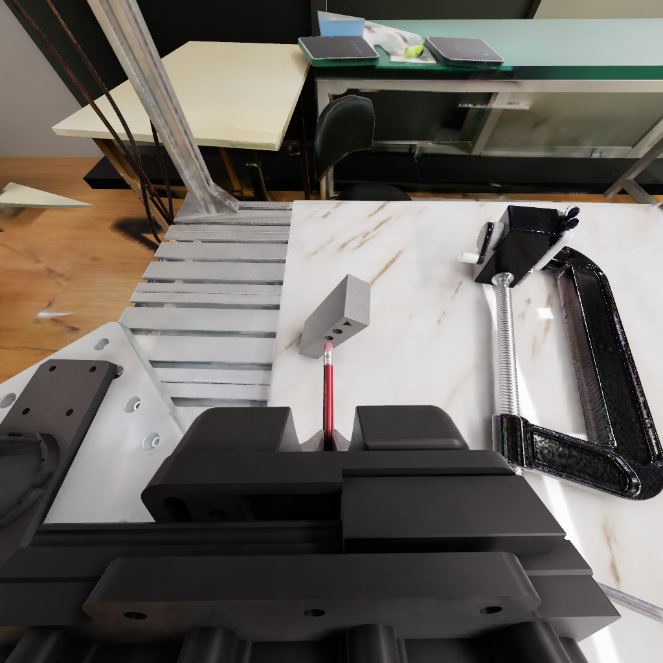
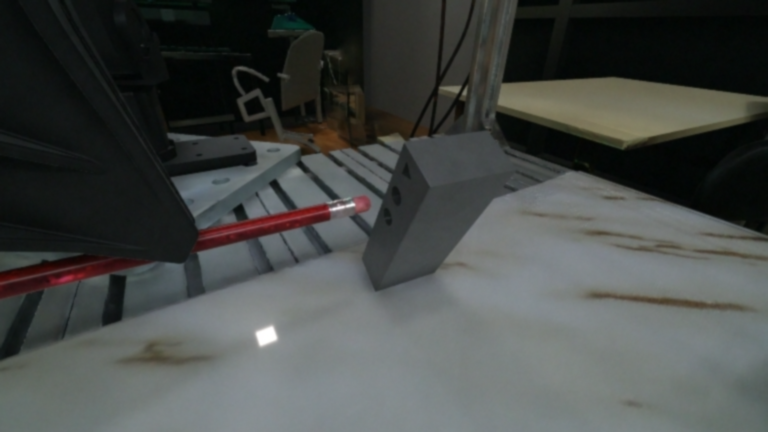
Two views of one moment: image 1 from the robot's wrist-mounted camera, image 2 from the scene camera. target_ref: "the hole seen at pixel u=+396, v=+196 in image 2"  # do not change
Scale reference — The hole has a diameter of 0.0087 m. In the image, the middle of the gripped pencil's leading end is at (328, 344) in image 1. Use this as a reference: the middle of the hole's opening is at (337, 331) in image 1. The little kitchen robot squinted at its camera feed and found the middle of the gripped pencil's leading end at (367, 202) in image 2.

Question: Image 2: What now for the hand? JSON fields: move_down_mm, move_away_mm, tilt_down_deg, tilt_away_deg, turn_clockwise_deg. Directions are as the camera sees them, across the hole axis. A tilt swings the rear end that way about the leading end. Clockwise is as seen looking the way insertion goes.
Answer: {"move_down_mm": -0.3, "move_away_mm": -7.4, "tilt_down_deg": -1, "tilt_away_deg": 7, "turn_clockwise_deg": 0}
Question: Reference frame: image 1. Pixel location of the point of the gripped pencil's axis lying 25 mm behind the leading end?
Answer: (328, 373)
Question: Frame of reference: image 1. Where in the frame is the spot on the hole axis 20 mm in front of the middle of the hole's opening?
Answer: (334, 353)
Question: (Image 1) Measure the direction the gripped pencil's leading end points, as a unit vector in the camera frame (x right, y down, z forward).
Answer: [-0.01, -0.86, 0.50]
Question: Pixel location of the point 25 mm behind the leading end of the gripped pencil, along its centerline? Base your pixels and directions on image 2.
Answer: (313, 214)
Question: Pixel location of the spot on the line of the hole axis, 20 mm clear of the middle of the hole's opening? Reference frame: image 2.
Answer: (353, 205)
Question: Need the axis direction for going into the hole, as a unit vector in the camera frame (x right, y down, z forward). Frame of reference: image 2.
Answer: [0.90, -0.21, 0.39]
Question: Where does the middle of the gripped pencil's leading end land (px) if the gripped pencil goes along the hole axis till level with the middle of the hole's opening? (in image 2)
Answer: (389, 198)
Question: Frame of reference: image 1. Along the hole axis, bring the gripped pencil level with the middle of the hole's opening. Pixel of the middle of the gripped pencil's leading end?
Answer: (329, 332)
